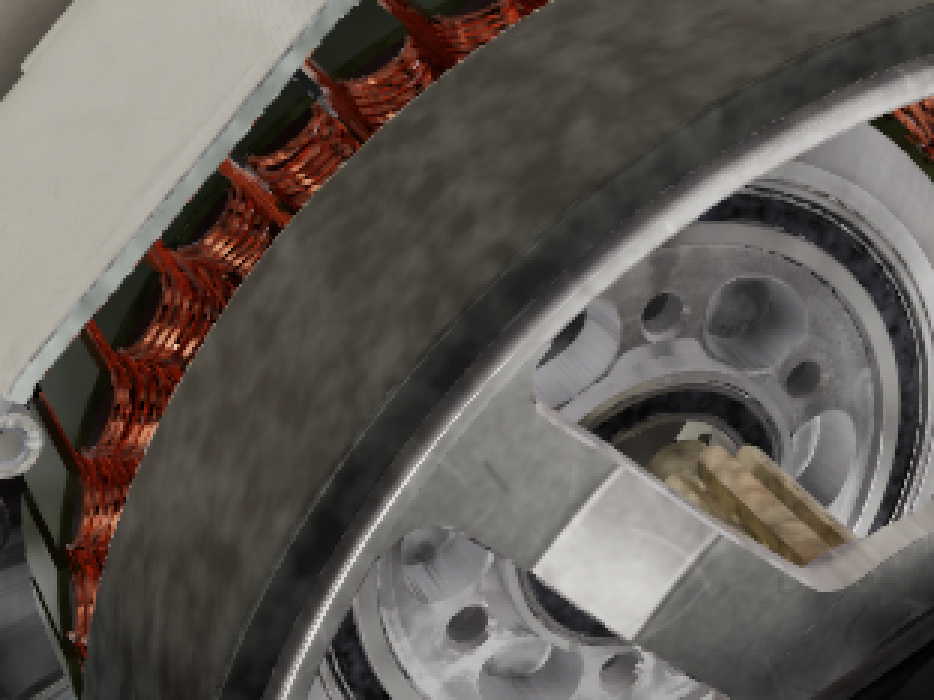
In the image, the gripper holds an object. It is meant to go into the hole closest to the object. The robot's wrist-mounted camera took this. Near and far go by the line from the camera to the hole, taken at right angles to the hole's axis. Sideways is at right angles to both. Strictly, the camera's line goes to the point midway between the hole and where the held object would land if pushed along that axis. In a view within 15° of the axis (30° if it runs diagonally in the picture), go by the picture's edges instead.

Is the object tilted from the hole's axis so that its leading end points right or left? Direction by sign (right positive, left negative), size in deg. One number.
0
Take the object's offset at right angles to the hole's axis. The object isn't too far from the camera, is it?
No, it isn't.
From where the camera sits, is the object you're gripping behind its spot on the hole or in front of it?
In front
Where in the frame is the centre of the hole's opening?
(655, 516)
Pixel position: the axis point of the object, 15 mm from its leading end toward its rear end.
(801, 603)
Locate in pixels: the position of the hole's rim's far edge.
(707, 569)
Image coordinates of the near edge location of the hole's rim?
(599, 460)
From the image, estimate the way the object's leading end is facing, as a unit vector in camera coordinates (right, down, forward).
[-0.49, -0.44, 0.75]
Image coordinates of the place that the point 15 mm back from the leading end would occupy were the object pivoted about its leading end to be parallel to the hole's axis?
(799, 602)
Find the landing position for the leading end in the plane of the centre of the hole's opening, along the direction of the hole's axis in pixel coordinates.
(660, 463)
